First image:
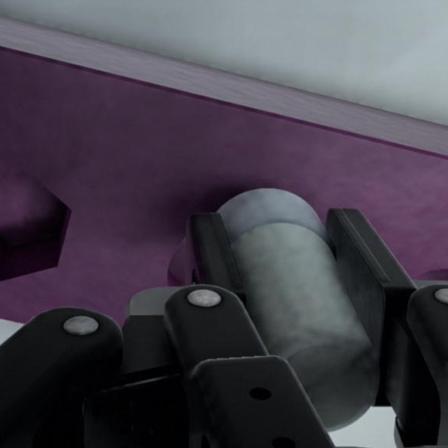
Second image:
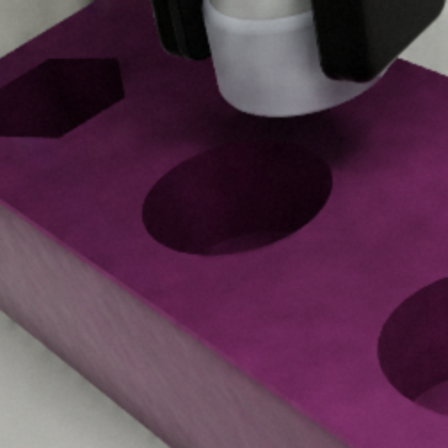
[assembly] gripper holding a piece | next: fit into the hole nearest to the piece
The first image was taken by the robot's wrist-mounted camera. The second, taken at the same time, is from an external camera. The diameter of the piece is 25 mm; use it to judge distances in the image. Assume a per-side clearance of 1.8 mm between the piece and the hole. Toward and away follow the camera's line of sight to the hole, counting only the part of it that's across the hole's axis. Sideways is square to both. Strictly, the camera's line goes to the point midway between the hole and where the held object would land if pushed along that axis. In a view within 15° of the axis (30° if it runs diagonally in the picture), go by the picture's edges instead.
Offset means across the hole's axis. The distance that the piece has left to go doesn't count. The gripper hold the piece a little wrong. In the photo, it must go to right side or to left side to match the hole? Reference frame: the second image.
Left side
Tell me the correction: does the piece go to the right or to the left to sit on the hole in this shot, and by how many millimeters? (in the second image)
To the left, 13 millimeters
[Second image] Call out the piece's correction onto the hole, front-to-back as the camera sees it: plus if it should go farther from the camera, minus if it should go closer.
-8 mm
